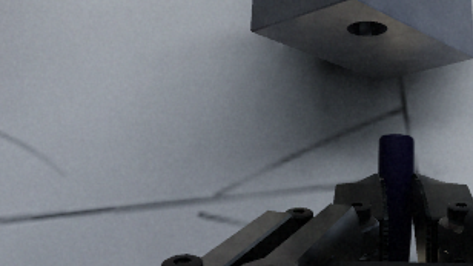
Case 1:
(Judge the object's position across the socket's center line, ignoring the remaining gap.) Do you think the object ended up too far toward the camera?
No
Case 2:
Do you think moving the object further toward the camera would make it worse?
No
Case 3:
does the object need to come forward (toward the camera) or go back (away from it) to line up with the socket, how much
forward, 5.9 mm
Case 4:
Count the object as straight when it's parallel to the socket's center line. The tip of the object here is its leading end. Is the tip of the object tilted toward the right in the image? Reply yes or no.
yes
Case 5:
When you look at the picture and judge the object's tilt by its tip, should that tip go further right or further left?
The tip should go further left.
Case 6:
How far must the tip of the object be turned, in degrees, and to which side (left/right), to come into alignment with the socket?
2 degrees, left
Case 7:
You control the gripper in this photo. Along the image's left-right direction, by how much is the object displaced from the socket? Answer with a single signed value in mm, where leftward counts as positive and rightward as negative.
-8.8 mm
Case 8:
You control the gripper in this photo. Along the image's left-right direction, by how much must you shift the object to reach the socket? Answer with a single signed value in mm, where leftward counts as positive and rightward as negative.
+8.8 mm
